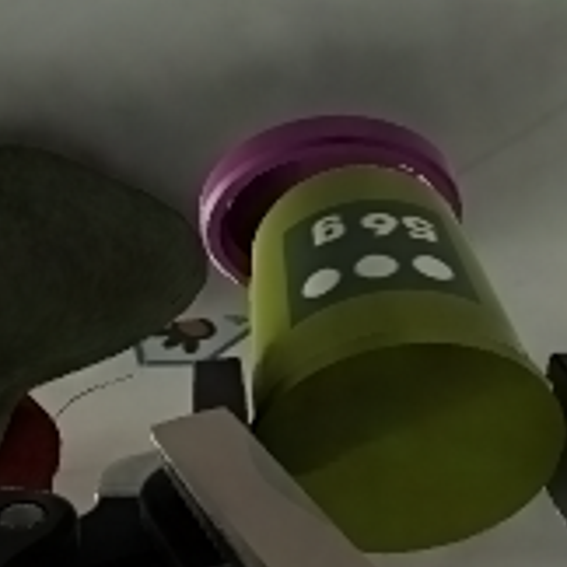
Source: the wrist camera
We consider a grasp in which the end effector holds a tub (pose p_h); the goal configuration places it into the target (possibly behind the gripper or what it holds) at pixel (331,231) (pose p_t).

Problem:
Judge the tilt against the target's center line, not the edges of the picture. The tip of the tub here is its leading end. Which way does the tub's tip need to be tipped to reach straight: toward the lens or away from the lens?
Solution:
Toward the lens, by 14°.
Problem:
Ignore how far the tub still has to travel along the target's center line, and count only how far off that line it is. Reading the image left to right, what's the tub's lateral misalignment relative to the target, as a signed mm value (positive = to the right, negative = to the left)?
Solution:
+4.0 mm
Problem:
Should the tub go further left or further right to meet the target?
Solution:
left
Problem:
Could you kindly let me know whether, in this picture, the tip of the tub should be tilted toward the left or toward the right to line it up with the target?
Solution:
The tip should be tilted toward the right.
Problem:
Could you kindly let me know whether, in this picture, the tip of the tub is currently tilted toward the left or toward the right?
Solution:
The tip is tilted toward the left.
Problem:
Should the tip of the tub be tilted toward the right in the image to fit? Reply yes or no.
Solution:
yes
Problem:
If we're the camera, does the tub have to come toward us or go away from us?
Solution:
away from us
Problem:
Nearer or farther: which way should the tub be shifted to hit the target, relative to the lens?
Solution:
Farther
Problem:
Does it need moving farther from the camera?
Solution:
Yes.
